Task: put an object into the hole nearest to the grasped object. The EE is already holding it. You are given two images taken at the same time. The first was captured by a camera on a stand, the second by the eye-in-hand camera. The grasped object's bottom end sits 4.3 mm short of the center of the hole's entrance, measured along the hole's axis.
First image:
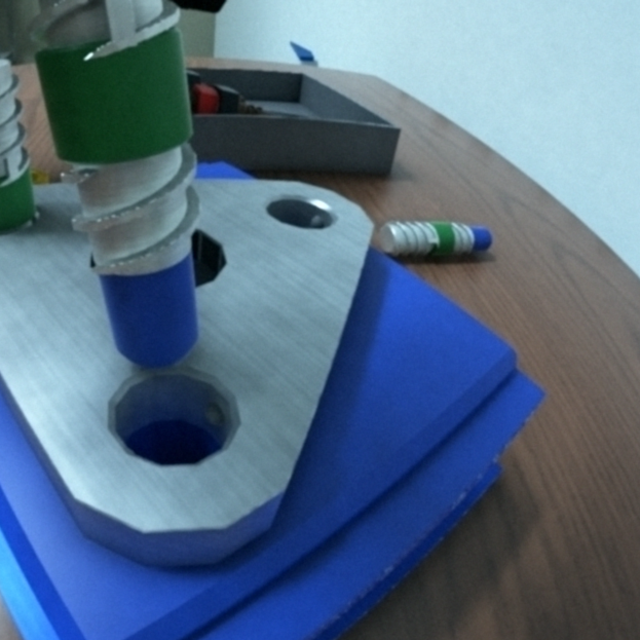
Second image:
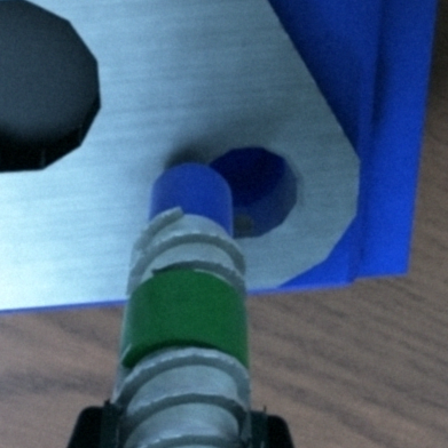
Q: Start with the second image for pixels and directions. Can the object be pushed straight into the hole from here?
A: Not yet. Tilt the object's tail end 8.0° right and 2.7° closer to the camera, pivoting on its leading end. Move the object 10.5 mm right and 7.0 mm farther from the camera. Then slide it straight in.
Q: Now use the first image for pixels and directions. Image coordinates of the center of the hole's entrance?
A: (173, 412)
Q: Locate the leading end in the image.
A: (158, 346)
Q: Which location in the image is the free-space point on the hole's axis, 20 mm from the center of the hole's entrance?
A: (177, 324)
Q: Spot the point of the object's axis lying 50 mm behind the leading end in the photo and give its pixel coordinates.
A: (111, 70)
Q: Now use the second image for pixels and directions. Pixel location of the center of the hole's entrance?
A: (247, 196)
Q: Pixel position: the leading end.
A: (191, 190)
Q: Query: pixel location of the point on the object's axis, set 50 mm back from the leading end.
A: (183, 364)
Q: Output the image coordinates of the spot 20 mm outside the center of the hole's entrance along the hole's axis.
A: (263, 246)
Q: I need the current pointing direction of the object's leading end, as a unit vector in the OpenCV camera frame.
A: [0.02, -0.58, 0.81]
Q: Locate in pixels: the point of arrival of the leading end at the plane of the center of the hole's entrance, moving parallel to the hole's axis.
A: (188, 181)
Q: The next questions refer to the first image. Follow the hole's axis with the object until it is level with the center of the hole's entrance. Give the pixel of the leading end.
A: (158, 363)
